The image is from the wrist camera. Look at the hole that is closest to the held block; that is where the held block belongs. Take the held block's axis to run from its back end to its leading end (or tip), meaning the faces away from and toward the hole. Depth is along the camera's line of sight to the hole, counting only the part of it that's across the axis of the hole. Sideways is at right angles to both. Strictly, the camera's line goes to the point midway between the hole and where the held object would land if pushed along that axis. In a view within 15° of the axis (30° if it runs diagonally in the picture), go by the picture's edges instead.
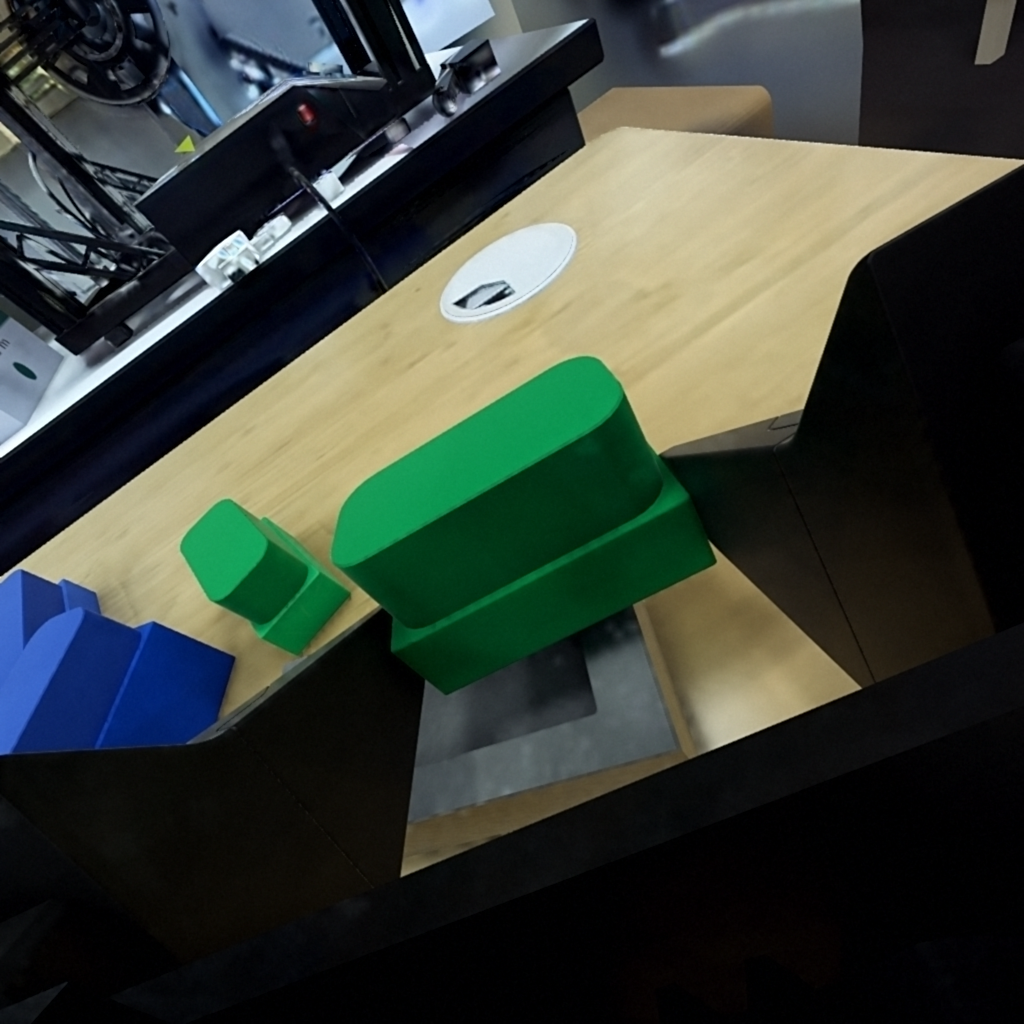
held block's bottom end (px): [556, 581]
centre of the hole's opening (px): [457, 683]
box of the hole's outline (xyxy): [343, 582, 598, 789]
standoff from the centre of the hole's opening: 9 mm
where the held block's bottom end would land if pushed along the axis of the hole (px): [569, 597]
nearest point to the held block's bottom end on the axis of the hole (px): [438, 671]
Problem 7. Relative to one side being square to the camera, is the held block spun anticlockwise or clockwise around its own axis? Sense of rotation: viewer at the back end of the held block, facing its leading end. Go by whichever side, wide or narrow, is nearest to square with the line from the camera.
clockwise
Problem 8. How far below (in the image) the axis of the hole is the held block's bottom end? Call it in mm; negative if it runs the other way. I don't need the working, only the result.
-33
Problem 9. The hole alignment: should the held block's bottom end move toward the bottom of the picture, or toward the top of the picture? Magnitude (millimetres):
down, 33 mm
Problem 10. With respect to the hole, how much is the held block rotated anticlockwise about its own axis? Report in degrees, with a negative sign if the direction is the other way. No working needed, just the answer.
6
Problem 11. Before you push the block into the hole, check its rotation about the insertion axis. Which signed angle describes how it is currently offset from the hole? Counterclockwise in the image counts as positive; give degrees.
+6°
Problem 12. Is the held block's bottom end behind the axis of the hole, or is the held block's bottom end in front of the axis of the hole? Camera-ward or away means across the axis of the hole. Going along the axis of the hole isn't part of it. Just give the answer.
in front
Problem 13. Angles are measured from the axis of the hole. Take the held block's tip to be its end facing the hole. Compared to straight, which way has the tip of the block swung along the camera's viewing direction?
Toward the camera
